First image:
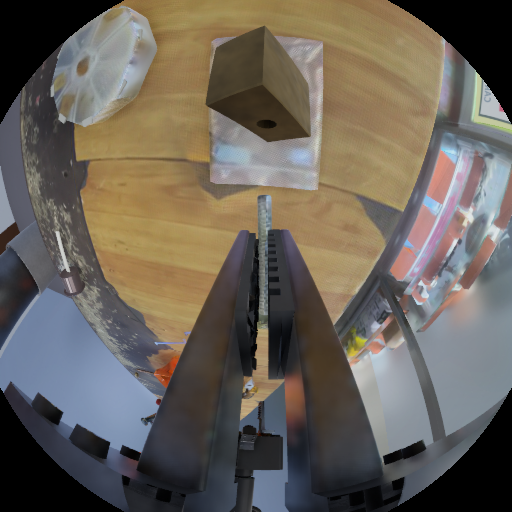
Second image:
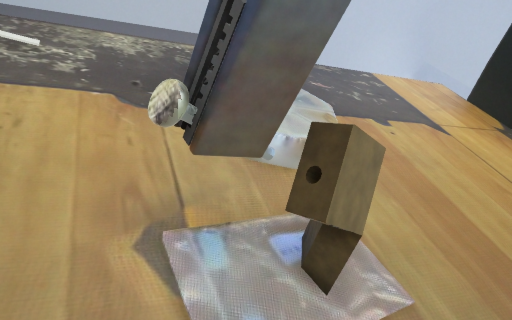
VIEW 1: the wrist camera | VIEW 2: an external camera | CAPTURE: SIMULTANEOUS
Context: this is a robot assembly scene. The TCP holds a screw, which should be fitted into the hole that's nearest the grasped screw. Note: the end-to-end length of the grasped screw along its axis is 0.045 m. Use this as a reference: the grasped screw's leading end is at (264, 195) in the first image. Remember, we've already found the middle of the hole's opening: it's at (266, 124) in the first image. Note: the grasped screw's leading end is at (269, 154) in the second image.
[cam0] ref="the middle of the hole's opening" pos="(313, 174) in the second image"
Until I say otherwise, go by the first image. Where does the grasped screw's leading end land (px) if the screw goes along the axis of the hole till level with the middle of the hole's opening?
(266, 124)

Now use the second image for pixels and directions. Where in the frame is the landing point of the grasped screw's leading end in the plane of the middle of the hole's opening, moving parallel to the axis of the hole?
(313, 175)

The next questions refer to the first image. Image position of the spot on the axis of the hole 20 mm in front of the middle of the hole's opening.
(264, 176)

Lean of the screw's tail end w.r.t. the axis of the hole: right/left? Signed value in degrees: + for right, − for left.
3

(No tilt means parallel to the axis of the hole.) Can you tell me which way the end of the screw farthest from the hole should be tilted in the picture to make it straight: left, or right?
Left

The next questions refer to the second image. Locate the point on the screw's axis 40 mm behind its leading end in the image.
(178, 108)

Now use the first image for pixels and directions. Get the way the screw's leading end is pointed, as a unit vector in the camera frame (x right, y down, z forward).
[-0.01, -0.99, -0.16]

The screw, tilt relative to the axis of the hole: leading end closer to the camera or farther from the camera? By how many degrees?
Farther, 2°

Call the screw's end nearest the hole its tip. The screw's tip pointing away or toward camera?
away

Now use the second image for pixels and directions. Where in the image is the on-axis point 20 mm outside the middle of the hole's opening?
(281, 159)

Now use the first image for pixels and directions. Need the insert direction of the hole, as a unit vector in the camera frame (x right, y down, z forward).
[0.04, -0.98, -0.19]

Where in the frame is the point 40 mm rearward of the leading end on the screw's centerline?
(265, 309)

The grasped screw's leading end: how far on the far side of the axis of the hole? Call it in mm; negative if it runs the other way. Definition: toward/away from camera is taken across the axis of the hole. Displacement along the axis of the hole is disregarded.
0.2
